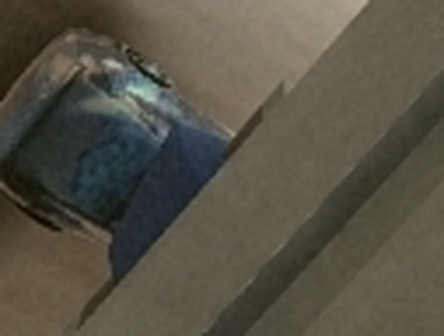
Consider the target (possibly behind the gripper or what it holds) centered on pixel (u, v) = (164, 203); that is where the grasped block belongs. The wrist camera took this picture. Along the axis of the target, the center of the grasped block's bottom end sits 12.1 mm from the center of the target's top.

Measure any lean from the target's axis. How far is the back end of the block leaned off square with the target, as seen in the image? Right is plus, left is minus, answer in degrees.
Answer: -7°

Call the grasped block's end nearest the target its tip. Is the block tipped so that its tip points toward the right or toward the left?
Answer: Its tip points toward the right.

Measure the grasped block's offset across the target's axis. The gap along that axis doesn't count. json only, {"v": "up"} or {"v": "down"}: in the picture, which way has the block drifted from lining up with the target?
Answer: {"v": "up"}

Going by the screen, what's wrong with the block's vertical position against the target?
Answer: It's high

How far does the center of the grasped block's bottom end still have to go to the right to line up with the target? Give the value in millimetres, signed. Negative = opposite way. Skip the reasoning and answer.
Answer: -3.9

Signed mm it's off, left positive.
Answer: -3.9 mm

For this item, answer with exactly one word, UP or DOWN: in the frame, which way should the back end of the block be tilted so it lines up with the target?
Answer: UP

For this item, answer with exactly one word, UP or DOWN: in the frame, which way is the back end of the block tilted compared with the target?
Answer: DOWN
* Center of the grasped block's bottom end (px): (207, 209)
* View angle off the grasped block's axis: 33°
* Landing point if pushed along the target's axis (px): (186, 179)
